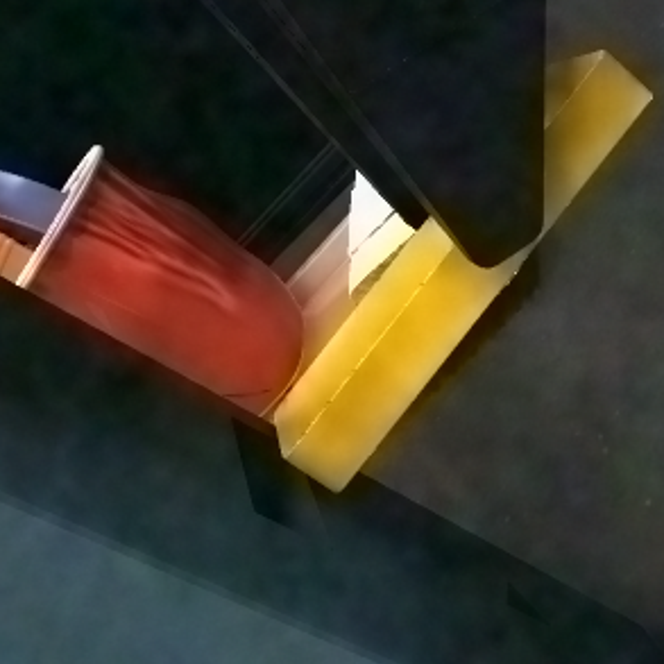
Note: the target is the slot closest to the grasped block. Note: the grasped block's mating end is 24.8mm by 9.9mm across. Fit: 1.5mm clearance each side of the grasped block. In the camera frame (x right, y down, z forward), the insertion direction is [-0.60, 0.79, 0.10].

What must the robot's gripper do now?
Swing the grasped block's rear end 5° toward the viewer, pivoting on its leading end. Roll it 11° anticlockwise, as seen from its rear end. Move the grasped block 11.2 mm toward the viewer. Then push it straight in.

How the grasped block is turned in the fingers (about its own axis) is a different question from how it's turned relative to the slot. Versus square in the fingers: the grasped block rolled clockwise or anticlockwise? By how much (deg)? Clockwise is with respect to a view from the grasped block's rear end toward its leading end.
Clockwise, 9°

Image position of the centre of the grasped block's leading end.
(301, 453)

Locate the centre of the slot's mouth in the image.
(278, 478)

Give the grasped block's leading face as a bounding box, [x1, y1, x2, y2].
[272, 413, 335, 499]

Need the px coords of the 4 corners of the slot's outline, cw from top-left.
(230, 415), (297, 451), (333, 550), (254, 511)

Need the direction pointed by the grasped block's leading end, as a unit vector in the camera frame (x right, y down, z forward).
[-0.62, 0.79, 0.01]

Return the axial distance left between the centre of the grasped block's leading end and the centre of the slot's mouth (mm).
1.5 mm

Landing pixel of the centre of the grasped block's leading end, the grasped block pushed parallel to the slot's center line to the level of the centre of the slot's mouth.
(296, 460)

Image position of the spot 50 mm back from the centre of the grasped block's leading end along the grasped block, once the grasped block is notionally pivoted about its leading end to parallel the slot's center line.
(495, 196)
